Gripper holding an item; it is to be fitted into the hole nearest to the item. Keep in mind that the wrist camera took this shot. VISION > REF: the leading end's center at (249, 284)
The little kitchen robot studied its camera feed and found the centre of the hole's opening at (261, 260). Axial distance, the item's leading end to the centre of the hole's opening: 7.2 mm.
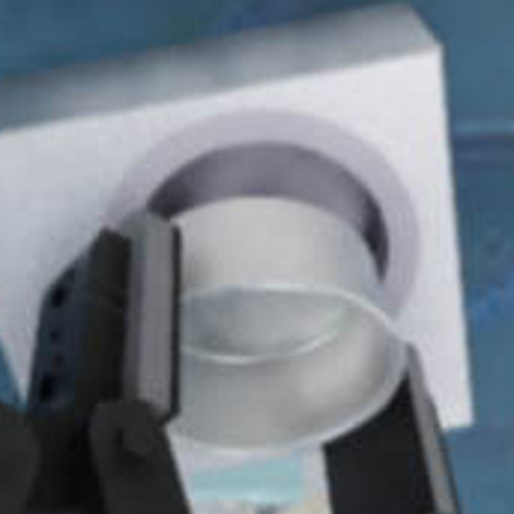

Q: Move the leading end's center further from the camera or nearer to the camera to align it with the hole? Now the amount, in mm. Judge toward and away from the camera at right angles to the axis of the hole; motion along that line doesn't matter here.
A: 0.8 mm nearer
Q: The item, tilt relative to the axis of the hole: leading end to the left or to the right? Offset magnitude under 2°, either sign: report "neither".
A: neither
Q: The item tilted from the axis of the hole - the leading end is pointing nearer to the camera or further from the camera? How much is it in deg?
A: 17.7° nearer
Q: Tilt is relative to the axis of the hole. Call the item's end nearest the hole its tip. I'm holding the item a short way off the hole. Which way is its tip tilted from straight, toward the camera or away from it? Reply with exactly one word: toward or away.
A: toward
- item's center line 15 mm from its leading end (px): (255, 349)
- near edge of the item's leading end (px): (241, 194)
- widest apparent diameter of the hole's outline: 257 px
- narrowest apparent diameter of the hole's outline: 221 px
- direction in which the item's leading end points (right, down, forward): [-0.08, -0.72, 0.69]
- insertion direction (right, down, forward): [-0.05, -0.48, 0.87]
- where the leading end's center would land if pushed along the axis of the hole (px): (248, 264)
